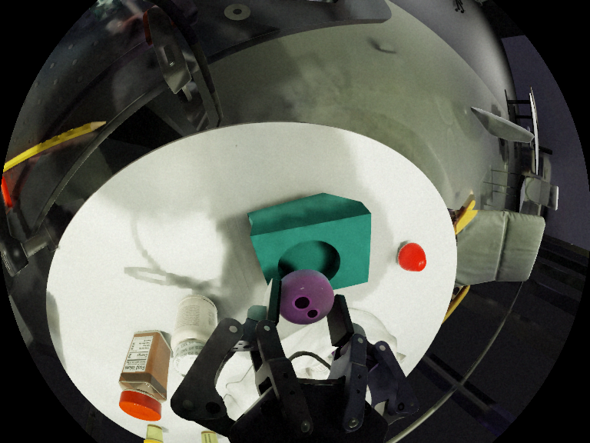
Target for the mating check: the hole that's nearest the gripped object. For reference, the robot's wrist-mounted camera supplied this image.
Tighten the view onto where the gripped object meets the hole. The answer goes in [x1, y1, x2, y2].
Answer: [220, 210, 340, 330]
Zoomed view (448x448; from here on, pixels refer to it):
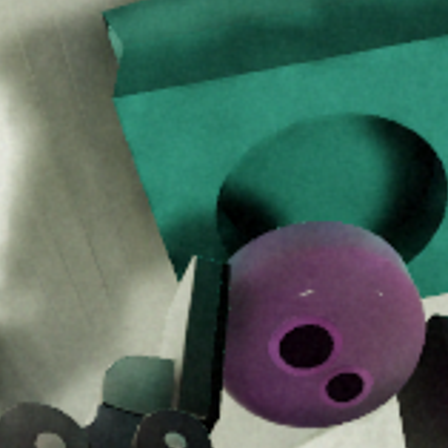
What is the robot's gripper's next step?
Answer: Swing the gripped object's back end 4° to the left and 14° further from the camera, pivoting on its leading end. Shift the gripped object 8.5 mm to the right and 15.1 mm nearer to the camera. Then slide it straight in.
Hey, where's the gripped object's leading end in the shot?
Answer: (309, 310)
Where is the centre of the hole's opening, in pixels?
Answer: (333, 211)
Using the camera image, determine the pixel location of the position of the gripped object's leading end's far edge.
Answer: (324, 387)
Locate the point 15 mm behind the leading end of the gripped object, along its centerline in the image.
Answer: (319, 352)
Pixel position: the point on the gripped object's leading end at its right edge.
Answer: (411, 288)
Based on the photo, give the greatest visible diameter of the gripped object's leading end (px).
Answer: 210
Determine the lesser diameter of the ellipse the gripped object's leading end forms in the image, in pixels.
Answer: 168
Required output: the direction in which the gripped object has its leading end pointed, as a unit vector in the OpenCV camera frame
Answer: [-0.11, -0.25, 0.96]
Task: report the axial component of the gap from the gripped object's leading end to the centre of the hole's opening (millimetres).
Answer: 13.7
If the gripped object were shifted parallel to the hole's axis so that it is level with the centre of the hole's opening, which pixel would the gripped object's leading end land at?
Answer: (303, 265)
